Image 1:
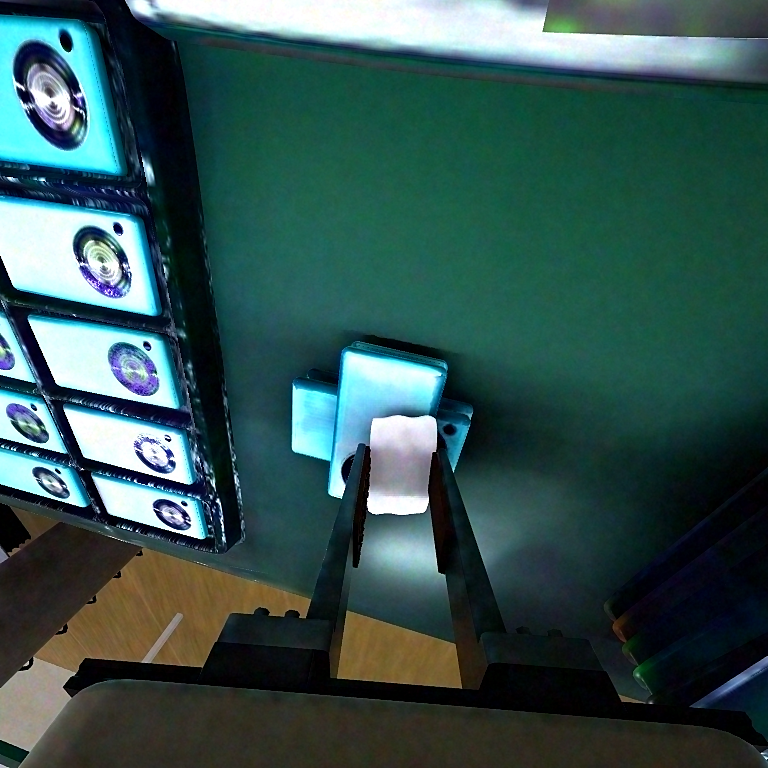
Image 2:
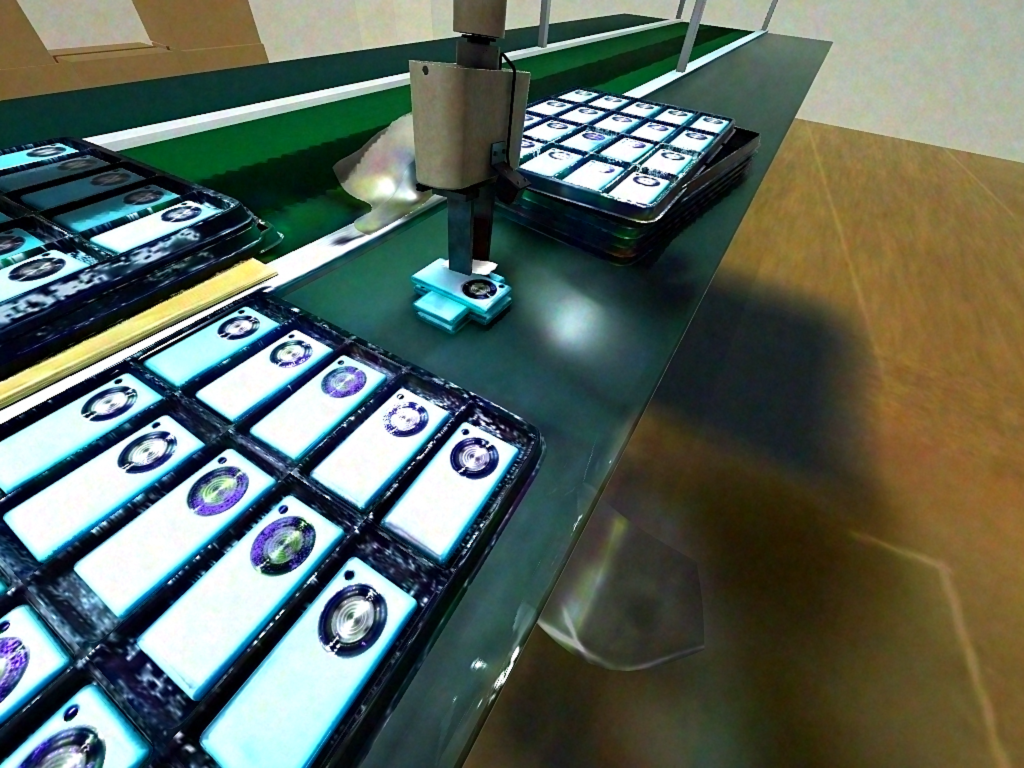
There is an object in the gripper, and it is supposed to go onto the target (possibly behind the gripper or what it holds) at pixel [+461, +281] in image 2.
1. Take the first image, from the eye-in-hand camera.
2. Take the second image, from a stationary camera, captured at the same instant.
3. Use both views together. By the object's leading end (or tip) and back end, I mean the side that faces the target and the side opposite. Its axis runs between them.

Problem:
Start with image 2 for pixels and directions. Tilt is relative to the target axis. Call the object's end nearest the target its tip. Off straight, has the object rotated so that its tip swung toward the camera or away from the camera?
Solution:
Toward the camera
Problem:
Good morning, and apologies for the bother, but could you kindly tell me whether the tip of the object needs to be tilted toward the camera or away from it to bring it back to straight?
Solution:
Away
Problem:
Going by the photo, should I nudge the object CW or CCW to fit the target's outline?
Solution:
Nudge it 6° CW.
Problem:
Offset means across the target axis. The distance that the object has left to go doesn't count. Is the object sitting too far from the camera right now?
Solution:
Yes
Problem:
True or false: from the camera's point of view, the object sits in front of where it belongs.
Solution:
False
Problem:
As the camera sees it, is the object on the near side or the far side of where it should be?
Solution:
the far side
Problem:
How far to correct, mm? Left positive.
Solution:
10.5 mm
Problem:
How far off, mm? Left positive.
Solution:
-10.5 mm
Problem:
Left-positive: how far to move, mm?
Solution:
10.5 mm
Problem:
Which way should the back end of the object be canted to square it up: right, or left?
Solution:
It should be canted right.
